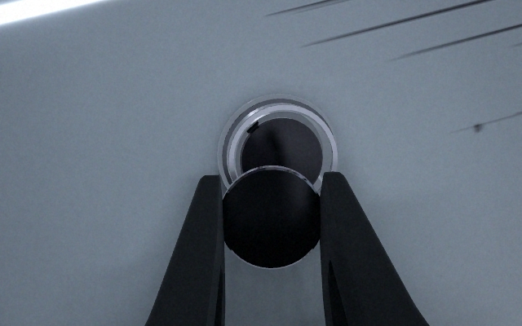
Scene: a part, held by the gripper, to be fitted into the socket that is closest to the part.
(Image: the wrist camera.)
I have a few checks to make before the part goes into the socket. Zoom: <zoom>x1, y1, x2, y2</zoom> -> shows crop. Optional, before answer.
<zoom>90, 30, 340, 280</zoom>
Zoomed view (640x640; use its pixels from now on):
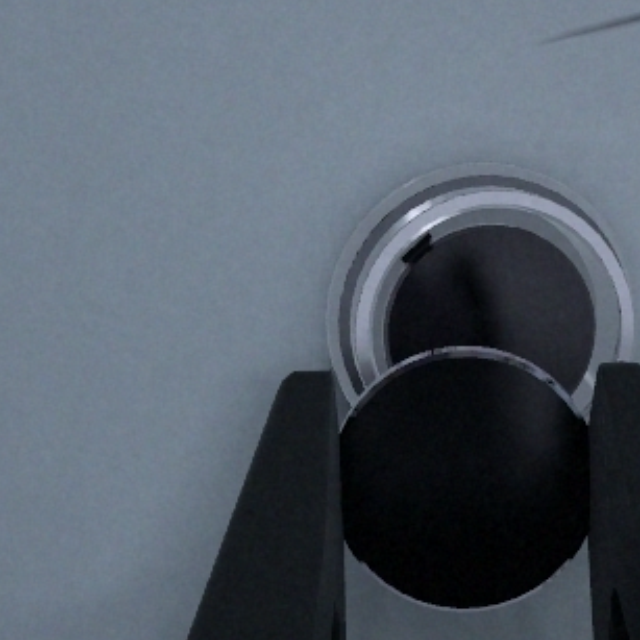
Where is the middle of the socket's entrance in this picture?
(496, 332)
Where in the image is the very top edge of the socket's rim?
(497, 207)
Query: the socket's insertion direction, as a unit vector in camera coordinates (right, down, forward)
[-0.13, -0.17, 0.98]
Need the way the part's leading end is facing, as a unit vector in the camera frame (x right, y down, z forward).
[-0.02, -0.18, 0.98]
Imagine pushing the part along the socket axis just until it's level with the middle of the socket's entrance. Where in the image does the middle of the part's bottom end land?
(426, 411)
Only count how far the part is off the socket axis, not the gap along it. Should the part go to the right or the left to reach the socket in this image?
The right
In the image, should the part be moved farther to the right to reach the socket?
Yes
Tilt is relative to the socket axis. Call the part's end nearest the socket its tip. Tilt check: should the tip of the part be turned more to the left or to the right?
left
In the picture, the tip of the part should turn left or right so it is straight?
left
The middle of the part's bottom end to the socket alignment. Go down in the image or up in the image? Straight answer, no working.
up
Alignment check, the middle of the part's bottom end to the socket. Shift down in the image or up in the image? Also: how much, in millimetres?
7 mm up
